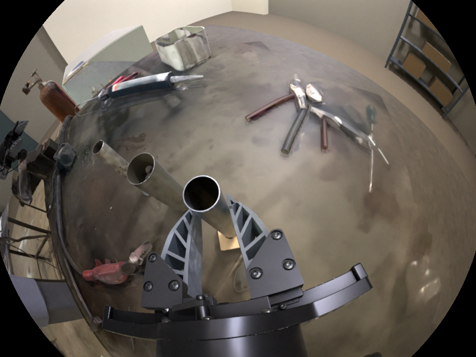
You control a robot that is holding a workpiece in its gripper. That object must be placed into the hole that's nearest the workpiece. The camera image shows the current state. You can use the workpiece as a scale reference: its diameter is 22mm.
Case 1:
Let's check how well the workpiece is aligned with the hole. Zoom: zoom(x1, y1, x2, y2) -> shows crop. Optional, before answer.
zoom(180, 170, 280, 270)
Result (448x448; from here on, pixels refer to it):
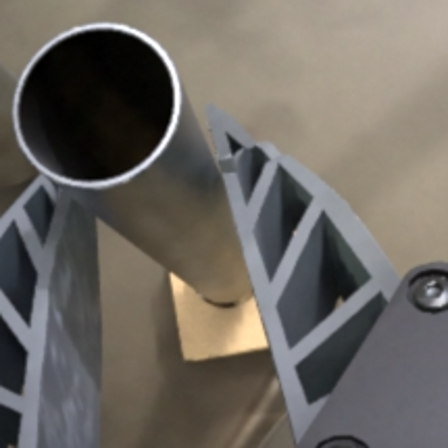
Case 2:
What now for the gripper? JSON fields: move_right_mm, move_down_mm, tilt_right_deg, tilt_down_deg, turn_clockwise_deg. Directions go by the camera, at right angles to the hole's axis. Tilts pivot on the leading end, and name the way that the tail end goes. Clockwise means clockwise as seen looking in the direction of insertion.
{"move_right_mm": 0.3, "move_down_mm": 0.1, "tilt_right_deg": -1, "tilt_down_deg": 1, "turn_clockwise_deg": 0}
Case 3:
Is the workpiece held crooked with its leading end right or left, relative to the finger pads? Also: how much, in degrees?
0.2° left
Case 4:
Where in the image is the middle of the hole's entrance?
x=226, y=270
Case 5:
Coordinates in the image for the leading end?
x=223, y=268
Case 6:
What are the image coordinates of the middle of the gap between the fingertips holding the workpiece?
x=148, y=126
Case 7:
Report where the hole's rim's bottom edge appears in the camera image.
x=226, y=308
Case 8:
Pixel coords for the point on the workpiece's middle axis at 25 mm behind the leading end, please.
x=214, y=257
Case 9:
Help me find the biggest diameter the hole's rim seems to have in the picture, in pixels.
76
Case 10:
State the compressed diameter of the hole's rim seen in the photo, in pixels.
74
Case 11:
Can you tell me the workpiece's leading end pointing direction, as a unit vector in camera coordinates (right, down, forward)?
[0.06, 0.42, 0.91]
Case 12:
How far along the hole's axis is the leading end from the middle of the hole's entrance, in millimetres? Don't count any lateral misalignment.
Hard to tell from nearly end-on: roughly 0 to 10 mm. A look from the side would help.
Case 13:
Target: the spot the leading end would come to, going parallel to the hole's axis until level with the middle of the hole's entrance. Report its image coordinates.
x=225, y=270
